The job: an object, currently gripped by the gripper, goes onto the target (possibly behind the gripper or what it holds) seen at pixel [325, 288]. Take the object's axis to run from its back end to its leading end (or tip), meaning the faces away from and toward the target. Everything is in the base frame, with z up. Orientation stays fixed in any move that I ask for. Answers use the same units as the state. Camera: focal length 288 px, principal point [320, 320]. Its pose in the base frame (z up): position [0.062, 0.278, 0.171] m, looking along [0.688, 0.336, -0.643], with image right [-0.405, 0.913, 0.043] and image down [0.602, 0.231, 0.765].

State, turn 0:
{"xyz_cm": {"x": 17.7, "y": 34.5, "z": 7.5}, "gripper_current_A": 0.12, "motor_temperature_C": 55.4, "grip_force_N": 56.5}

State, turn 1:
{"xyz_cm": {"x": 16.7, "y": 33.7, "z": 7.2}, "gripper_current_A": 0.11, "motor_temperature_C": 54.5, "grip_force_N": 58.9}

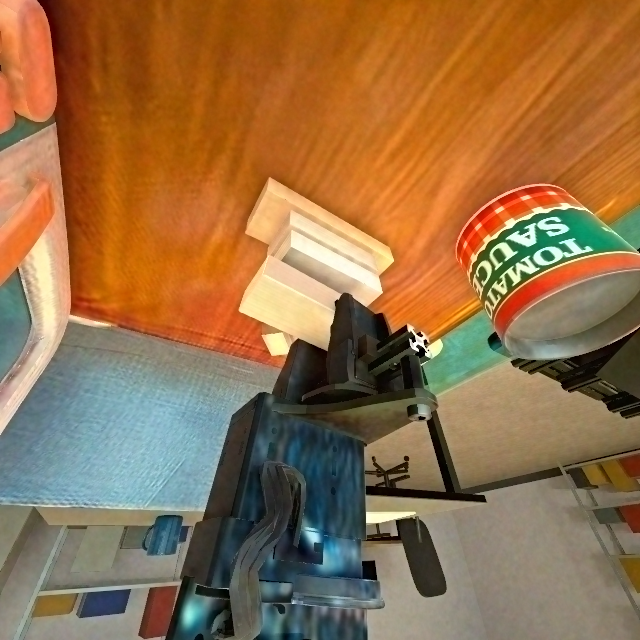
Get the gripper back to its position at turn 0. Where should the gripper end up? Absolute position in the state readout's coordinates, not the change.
{"x": 17.7, "y": 34.5, "z": 7.5}

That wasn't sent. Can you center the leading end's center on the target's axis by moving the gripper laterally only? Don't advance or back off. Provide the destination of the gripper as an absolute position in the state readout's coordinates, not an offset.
{"x": 16.4, "y": 34.7, "z": 7.2}
